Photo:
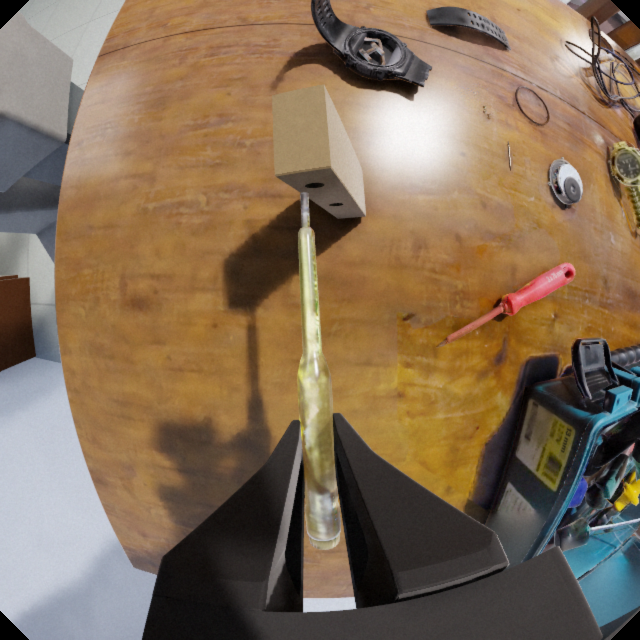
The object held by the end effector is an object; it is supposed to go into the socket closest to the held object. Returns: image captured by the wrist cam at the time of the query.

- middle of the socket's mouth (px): (314, 185)
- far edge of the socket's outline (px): (314, 188)
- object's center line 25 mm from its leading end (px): (307, 258)
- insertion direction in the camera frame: [-0.06, -0.98, -0.18]
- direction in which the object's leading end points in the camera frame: [-0.05, -1.00, -0.03]
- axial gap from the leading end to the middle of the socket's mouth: 2.2 mm
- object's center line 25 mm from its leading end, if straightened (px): (308, 259)
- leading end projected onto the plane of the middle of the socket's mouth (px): (303, 187)
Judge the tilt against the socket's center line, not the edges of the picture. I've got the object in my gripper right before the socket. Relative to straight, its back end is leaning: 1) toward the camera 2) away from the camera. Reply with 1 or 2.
1
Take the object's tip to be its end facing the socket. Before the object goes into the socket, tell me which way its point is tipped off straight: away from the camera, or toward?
Away
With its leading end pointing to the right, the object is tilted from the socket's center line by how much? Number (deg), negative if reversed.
1
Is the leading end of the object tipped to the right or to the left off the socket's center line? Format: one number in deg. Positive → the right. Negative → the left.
1
